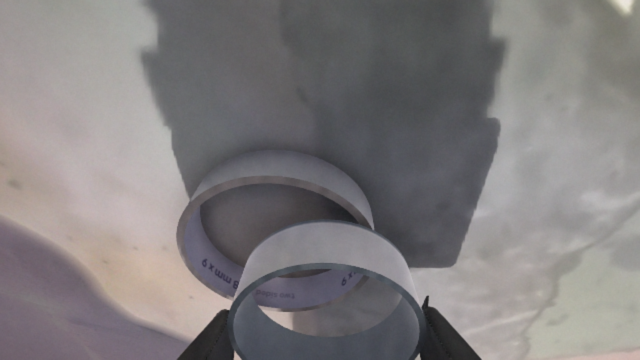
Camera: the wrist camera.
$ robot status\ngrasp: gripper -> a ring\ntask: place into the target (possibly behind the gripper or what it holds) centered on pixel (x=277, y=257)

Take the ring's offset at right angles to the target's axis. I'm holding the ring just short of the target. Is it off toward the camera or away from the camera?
It's off away from the camera.
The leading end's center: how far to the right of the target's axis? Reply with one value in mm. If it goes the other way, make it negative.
+18.7
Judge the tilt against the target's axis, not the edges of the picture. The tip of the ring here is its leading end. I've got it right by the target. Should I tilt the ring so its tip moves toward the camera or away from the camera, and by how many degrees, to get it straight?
Tip toward the camera, 7.7°
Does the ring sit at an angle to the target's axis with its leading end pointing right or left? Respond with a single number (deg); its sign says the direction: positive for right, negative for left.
+1.0
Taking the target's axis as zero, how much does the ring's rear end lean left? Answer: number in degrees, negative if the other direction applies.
+1.0
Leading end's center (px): (326, 286)
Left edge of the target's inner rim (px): (184, 249)
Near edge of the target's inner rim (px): (278, 183)
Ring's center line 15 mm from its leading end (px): (325, 323)
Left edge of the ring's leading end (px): (243, 279)
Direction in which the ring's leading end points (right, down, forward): [0.03, -0.46, 0.89]
